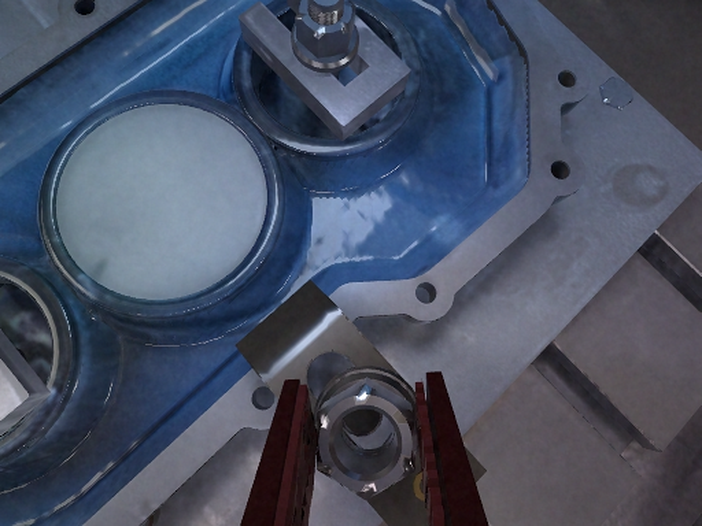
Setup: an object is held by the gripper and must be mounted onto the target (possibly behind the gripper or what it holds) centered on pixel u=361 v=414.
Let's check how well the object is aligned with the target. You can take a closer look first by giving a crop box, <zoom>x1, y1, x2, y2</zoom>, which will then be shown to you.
<zoom>260, 330, 430, 500</zoom>
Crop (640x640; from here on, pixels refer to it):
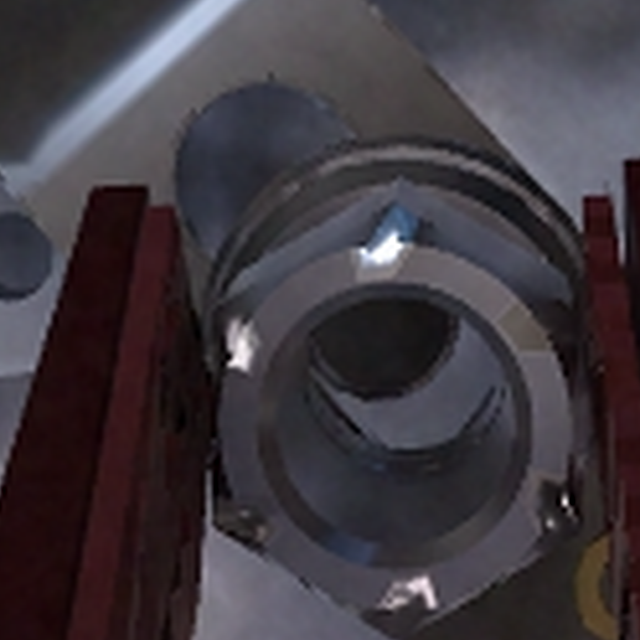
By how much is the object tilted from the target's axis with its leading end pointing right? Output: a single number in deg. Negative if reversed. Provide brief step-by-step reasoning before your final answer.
Leading end at x=406, y=345
20 mm back along its center line: x=396, y=406
If it were straight, that would be at x=436, y=382
The difference has a component of 39.6 px left
At about 15.15 px/mm, that's 39.6 / 15.15 = 2.6 mm
Its back end leans asin(2.6 / 20) = 7° that way, so its leading end points right
Final answer: 7
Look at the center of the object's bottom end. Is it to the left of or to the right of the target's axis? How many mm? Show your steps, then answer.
Leading end at x=406, y=345, target at x=381, y=317
Gap along the axis ≈ 21.2 mm
Pushed straight on, it lands at x=382, y=316
Its miss has a component of 1.4 px right
Scale that way ≈ 11.31 px/mm
Offset = 1.4 / 11.31 = 0.1 mm
Final answer: 0.1 mm right
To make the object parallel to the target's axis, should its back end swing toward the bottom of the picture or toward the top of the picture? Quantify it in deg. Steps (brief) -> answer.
Leading end at x=406, y=345
20 mm back along its center line: x=396, y=406
If it were straight, that would be at x=436, y=382
The difference has a component of 23.5 px toward the bottom of the picture
At about 16.01 px/mm, that's 23.5 / 16.01 = 1.5 mm
Its back end leans asin(1.5 / 20) = 4° that way, so its leading end points toward the top of the picture
Final answer: 4° up
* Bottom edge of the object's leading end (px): x=408, y=565
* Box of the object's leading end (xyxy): [200, 134, 615, 563]
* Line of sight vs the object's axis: 11°
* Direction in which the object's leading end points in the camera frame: [0.07, 0.13, 0.99]
